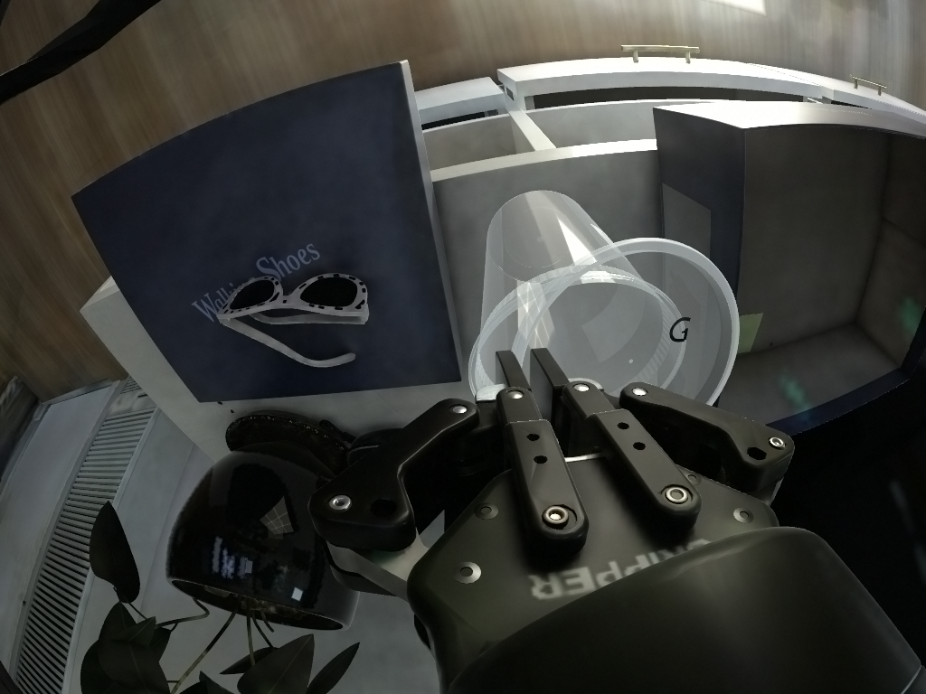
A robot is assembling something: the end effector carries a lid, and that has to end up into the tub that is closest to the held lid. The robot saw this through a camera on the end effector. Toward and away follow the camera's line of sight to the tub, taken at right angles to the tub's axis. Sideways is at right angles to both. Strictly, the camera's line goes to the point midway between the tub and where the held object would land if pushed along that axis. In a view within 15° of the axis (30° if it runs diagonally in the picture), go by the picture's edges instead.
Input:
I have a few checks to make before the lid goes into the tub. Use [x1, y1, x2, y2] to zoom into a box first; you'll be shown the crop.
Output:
[420, 50, 920, 550]
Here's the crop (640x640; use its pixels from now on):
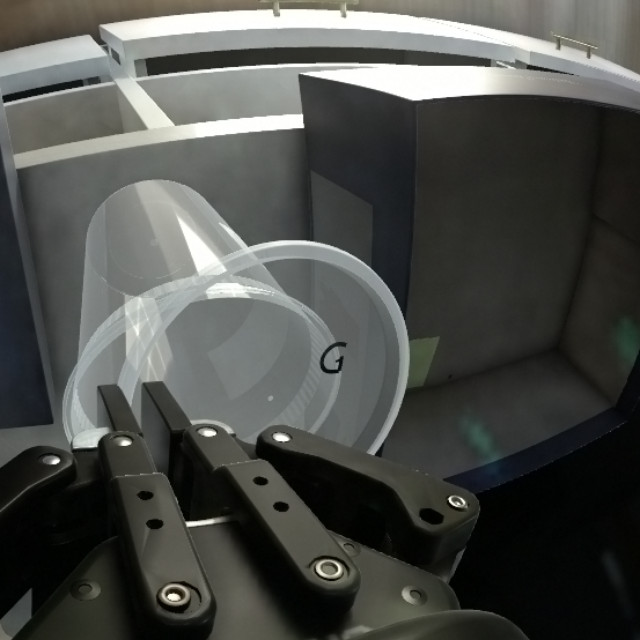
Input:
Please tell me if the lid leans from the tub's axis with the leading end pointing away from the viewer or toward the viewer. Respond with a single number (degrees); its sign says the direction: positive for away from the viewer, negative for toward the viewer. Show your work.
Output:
Leading end at (270,397)
10 mm back along its center line: (281,411)
If it were straight, that would be at (278,417)
The difference has a component of 3.9 px toward the viewer
At about 1.77 px/mm, that's 3.9 / 1.77 = 2.2 mm
Its back end leans asin(2.2 / 10) = 13° that way, so its leading end points away from the viewer
Final answer: +13
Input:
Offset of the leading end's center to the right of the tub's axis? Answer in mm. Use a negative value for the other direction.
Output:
+24.5
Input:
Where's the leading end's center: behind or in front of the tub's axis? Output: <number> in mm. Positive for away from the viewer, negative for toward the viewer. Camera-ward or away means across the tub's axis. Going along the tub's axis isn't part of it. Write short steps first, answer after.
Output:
Leading end at (270,397), tub at (207,410)
Gap along the axis ≈ 16.7 mm
Pushed straight in, it lands at (256,366)
Its miss has a component of 23.5 px toward the viewer
Scale that way ≈ 1.7 px/mm
Offset = 23.5 / 1.7 = 13.8 mm
Final answer: -13.8
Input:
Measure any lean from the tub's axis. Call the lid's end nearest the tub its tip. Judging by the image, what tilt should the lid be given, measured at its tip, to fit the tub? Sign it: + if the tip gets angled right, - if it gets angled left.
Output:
9°
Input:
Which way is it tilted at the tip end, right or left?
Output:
left
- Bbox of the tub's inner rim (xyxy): [71, 297, 332, 488]
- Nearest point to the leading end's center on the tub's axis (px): (216,441)
